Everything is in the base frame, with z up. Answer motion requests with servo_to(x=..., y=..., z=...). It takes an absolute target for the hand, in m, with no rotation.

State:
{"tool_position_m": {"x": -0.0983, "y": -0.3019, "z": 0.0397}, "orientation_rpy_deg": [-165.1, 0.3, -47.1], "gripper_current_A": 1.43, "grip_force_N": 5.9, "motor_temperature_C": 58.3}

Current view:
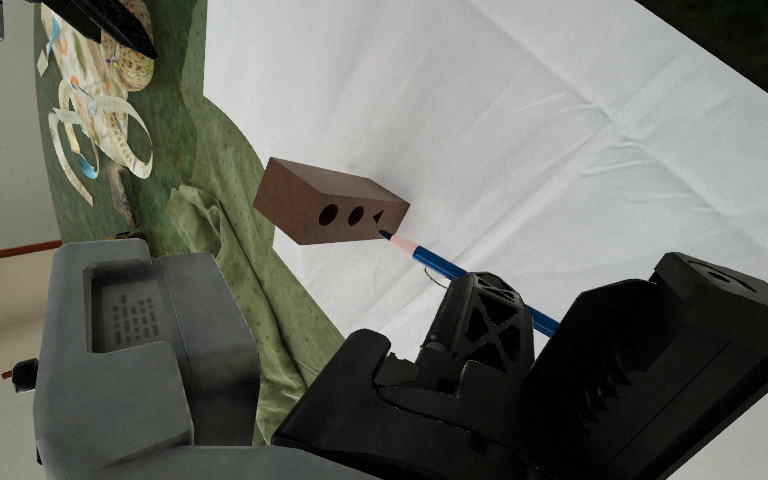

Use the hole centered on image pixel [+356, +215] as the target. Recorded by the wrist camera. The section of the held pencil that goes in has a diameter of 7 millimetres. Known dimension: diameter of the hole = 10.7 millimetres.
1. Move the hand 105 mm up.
servo_to(x=-0.0983, y=-0.3019, z=0.1447)
